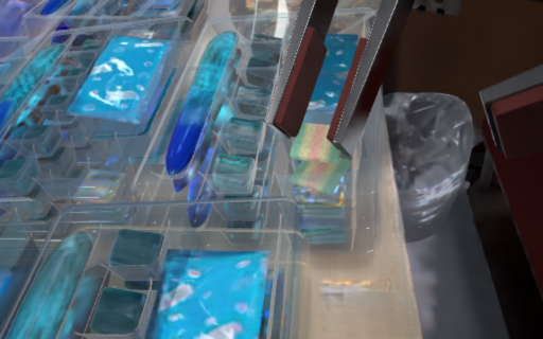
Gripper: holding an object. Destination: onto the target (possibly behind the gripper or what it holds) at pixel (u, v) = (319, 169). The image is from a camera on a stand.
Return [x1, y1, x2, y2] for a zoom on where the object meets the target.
[280, 100, 390, 210]
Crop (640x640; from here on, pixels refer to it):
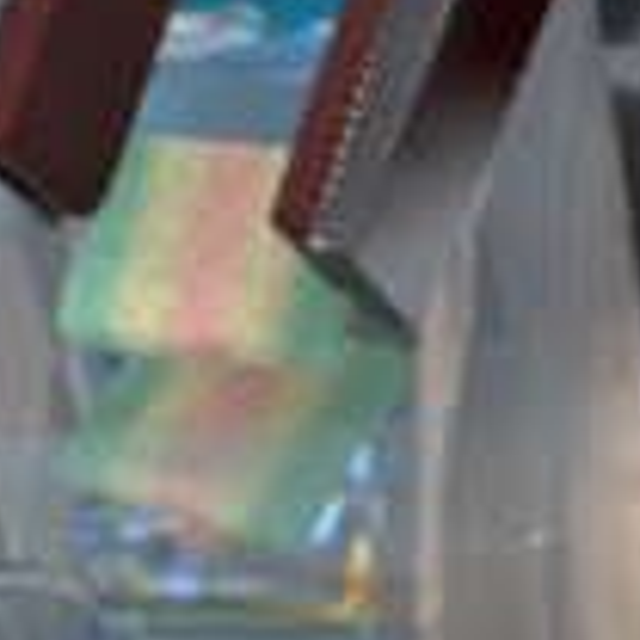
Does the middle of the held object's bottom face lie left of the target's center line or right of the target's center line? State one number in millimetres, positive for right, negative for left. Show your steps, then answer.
Lower end at (218, 262), target at (232, 403)
Gap along the axis ≈ 14.5 mm
Pushed straight on, it lands at (232, 401)
Its miss has a component of 0.3 px right
Scale that way ≈ 12.91 px/mm
Offset = 0.3 / 12.91 = 0.0 mm
Answer: 0.0
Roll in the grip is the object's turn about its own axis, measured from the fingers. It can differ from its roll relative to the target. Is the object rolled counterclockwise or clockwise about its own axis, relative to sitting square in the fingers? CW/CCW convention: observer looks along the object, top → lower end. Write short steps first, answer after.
Across its lower end, its midline runs from (82, 249) to (358, 276)
Square in the fingers, that would run from (93, 226) to (348, 300)
So it's rolled about 15° counterclockwise
Answer: Counterclockwise
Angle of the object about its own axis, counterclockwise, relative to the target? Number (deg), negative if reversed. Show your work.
Across its lower end, its midline runs from (82, 249) to (358, 276)
Matched to the target, that would run from (94, 224) to (347, 302)
So it's rolled about 16° counterclockwise
Answer: 16
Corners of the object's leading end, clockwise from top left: (108, 155), (375, 179), (339, 379), (54, 349)
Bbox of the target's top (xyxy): [49, 284, 411, 535]
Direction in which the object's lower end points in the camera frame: [0.08, 0.69, 0.72]
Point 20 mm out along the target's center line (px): (213, 208)
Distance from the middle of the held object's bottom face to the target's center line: 0.2 mm
